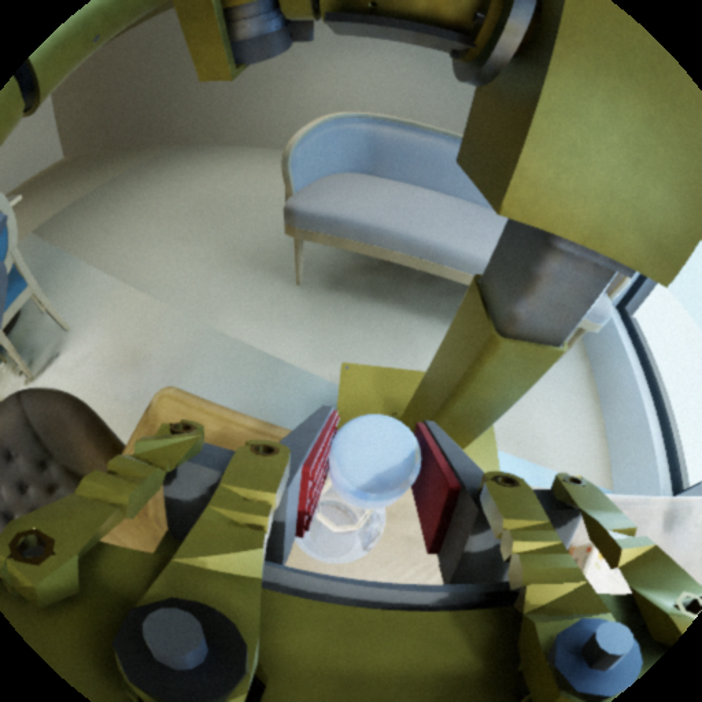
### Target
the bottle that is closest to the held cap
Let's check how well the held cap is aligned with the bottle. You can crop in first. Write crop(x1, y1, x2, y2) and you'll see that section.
crop(310, 430, 460, 580)
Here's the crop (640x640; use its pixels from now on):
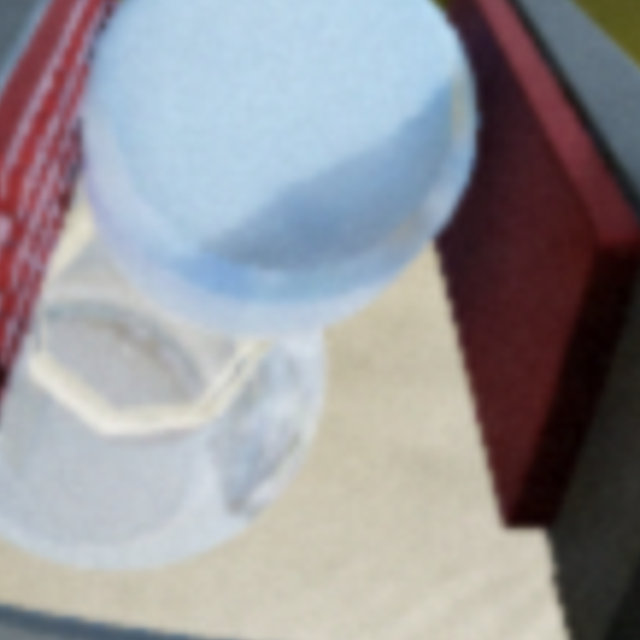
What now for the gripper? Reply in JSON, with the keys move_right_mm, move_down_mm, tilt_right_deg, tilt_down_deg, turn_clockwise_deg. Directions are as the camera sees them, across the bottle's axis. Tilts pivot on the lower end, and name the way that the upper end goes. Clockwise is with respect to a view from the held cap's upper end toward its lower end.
{"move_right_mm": -8.4, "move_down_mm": 9.6, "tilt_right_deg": 5, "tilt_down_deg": -1, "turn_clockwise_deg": 0}
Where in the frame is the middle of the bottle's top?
[150, 301]
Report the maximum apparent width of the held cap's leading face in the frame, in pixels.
344 px
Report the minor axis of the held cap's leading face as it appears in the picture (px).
324 px
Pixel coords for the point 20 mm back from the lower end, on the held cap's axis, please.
[281, 111]
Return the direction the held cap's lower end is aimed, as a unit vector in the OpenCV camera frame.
[-0.03, 0.60, 0.80]
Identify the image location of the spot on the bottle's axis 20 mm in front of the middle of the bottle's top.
[172, 265]
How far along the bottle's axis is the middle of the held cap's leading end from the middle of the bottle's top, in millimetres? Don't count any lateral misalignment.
Unclear from nearly end-on: about 5 to 20 mm. A look from the side would help.
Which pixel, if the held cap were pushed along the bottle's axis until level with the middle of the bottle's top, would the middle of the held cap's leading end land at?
[232, 213]
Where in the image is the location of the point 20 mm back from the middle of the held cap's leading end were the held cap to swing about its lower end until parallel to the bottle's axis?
[302, 107]
